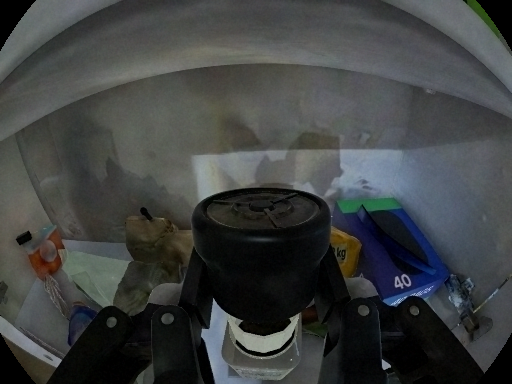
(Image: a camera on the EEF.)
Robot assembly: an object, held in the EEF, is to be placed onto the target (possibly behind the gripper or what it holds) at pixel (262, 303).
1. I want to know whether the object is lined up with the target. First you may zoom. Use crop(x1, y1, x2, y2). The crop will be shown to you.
crop(170, 160, 390, 380)
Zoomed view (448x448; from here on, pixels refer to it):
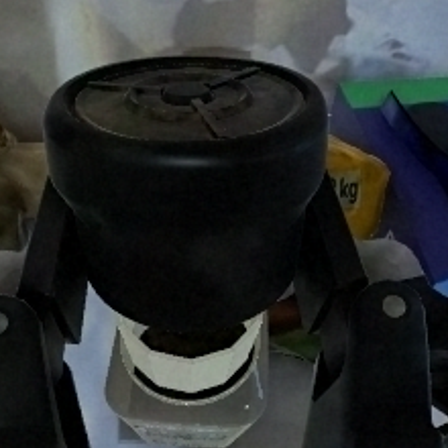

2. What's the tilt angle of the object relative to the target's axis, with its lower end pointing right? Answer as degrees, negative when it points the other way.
1

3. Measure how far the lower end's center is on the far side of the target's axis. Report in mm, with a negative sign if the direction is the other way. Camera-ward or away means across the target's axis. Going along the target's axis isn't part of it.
-0.8

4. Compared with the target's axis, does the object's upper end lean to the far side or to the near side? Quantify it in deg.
17° to the far side

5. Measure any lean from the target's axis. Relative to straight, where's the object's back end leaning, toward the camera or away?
It's leaning away from the camera.

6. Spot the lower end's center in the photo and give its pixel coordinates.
(191, 252)

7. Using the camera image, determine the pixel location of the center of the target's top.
(189, 291)

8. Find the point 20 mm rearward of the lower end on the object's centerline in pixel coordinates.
(190, 176)

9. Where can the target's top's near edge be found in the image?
(188, 363)

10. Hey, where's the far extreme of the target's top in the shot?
(189, 229)

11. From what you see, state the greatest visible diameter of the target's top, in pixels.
156

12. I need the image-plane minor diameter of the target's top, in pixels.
132

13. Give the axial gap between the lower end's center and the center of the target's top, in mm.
21.7

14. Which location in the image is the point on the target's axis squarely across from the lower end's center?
(188, 249)

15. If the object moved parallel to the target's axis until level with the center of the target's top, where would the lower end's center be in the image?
(191, 293)
